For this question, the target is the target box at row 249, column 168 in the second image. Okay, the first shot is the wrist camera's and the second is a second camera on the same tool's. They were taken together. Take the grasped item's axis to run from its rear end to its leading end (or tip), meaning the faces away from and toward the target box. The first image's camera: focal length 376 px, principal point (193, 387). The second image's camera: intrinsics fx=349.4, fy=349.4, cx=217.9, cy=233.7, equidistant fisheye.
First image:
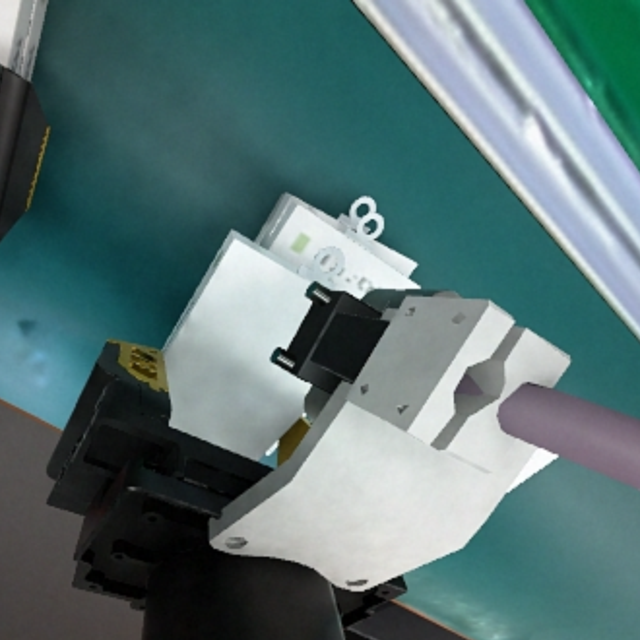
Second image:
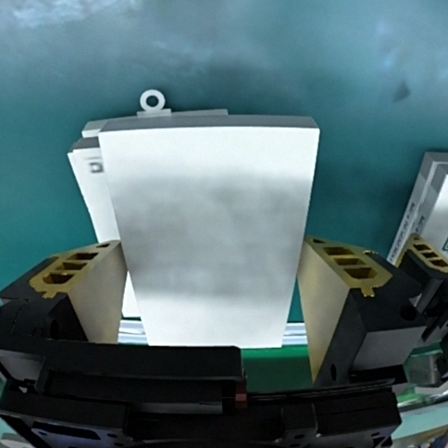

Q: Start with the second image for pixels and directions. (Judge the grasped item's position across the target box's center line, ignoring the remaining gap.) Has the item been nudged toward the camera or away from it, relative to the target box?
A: Toward it
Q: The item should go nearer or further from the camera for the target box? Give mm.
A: Further, 22 mm.
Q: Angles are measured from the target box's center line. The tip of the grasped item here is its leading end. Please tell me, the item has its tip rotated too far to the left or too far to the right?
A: Too far to the right.
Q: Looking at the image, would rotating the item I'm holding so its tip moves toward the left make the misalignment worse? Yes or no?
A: No
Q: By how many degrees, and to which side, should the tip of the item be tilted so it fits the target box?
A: 3.6° to the left
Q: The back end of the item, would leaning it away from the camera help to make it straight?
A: Yes
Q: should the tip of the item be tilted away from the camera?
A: no
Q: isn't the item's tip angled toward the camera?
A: no
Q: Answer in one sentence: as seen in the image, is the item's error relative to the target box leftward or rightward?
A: Its error is rightward.
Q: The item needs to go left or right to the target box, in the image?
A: Left
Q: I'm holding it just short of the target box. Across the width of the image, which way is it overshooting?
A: To the right.
